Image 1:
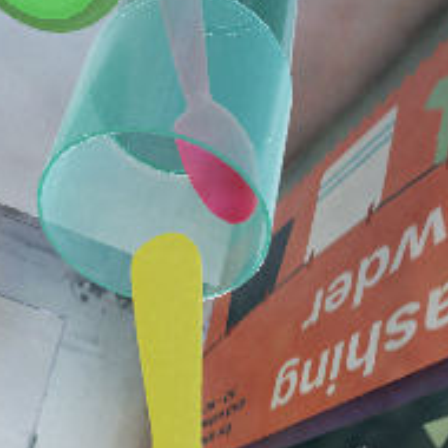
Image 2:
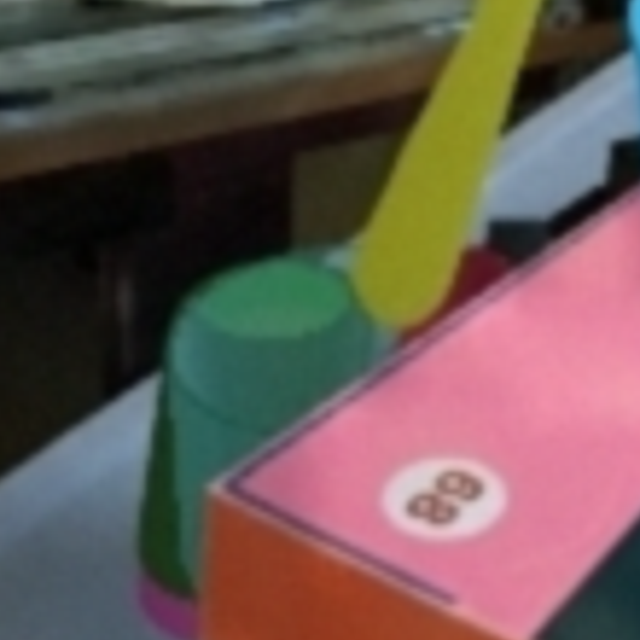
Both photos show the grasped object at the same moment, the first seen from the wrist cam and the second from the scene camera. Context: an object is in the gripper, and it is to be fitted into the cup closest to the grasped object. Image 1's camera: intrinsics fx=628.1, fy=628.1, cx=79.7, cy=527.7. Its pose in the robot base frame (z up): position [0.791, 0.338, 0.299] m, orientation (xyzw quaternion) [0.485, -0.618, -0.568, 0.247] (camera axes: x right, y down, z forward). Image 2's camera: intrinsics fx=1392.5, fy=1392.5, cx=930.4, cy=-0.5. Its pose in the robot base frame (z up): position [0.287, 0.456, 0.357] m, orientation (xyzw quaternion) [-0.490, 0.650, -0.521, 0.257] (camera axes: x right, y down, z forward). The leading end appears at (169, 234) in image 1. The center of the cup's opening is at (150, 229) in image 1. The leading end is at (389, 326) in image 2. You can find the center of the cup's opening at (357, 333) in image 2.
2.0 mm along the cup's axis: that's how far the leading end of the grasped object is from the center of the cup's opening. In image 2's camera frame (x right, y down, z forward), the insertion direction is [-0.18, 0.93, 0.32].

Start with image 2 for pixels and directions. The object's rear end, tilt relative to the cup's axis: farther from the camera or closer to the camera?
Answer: Farther
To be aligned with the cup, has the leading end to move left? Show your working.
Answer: Leading end at (389, 326), cup at (357, 333)
Gap along the axis ≈ 2.0 mm
Pushed straight in, it lands at (388, 333)
Its miss has a component of 31.6 px right
Scale that way ≈ 4.14 px/mm
Offset = 31.6 / 4.14 = 7.6 mm
=> Yes
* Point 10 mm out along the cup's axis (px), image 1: (144, 252)
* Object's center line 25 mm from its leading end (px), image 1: (170, 285)
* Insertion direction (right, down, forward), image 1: [0.25, -0.94, 0.23]
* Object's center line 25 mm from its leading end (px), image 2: (420, 240)
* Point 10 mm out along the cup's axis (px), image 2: (359, 300)
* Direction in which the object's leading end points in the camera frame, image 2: [-0.37, 0.92, 0.14]
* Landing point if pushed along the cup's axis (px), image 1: (170, 229)
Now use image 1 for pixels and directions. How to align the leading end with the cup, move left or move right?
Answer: Left
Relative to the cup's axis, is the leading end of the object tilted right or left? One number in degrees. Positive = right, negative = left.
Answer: -11
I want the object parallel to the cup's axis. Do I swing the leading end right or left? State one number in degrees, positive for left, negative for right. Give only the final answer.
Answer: -11
